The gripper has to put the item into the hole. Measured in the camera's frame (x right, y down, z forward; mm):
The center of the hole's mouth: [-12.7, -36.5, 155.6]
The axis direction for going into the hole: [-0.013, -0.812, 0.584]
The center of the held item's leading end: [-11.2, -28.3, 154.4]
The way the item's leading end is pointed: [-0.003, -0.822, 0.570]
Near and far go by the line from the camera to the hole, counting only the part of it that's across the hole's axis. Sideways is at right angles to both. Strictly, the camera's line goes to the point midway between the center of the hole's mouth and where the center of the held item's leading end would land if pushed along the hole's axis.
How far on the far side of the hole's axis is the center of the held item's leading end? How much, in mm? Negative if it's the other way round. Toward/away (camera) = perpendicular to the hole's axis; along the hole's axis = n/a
3.7

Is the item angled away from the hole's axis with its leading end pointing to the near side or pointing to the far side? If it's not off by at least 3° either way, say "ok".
ok

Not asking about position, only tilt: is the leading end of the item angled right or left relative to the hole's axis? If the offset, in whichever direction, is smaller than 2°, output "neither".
neither

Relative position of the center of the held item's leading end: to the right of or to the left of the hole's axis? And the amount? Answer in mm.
1.8 mm right
